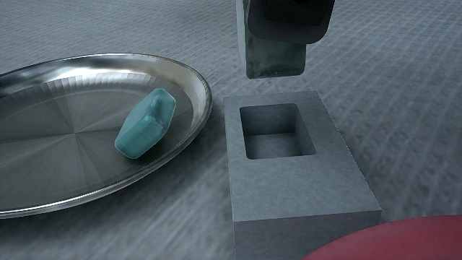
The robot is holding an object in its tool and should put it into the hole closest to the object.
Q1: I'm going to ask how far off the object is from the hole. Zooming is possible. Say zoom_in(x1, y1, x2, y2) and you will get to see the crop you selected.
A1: zoom_in(170, 0, 360, 190)
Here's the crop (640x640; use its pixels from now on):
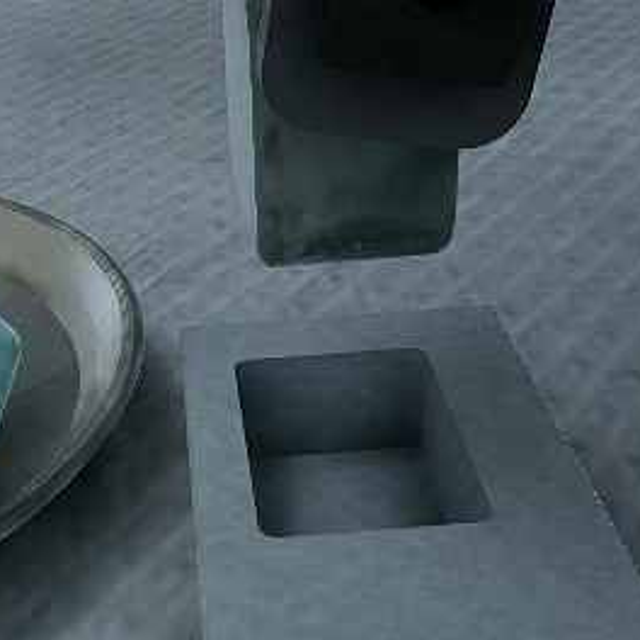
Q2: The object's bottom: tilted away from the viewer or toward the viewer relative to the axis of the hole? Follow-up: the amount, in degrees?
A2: toward, 1°
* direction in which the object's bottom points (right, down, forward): [0.06, 0.84, 0.53]
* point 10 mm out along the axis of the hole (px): (351,355)
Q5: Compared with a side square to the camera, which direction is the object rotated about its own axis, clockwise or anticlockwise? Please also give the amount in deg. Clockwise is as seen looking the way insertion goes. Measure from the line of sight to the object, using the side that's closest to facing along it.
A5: anticlockwise, 9°
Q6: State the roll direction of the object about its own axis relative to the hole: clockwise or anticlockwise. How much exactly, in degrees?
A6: anticlockwise, 1°
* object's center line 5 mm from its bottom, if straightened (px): (332,165)
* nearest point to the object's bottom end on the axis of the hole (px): (353,213)
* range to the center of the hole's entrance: 14.2 cm
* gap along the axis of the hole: 26.6 mm
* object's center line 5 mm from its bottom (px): (332,164)
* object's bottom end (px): (332,211)
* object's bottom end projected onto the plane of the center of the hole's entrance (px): (331,430)
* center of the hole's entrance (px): (351,432)
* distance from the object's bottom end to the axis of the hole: 2.2 mm
